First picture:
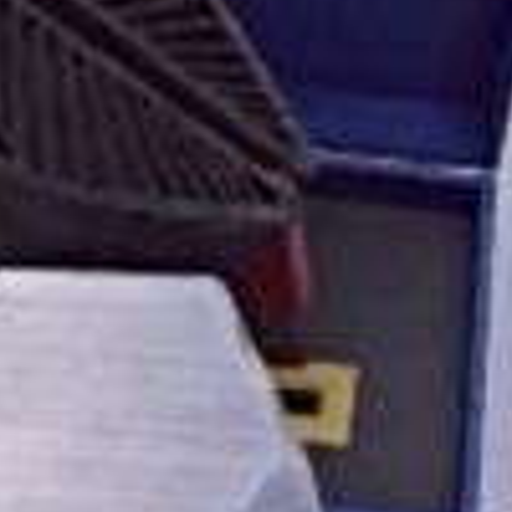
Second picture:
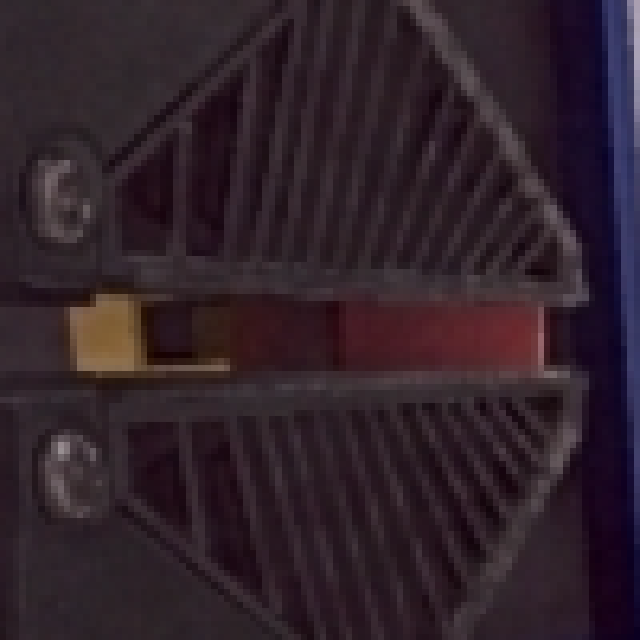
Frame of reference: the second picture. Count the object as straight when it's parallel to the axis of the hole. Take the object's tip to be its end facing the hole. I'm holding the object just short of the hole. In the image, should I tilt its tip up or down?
Up
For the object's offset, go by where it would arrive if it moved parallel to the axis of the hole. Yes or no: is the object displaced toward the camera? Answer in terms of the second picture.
Yes
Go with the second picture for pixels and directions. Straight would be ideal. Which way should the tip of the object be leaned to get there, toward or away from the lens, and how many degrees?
Toward the lens, 7°
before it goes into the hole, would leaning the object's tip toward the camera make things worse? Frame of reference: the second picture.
no
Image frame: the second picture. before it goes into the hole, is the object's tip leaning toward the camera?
no
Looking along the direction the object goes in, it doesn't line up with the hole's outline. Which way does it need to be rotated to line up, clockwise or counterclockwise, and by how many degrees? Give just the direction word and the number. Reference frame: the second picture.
counterclockwise 5
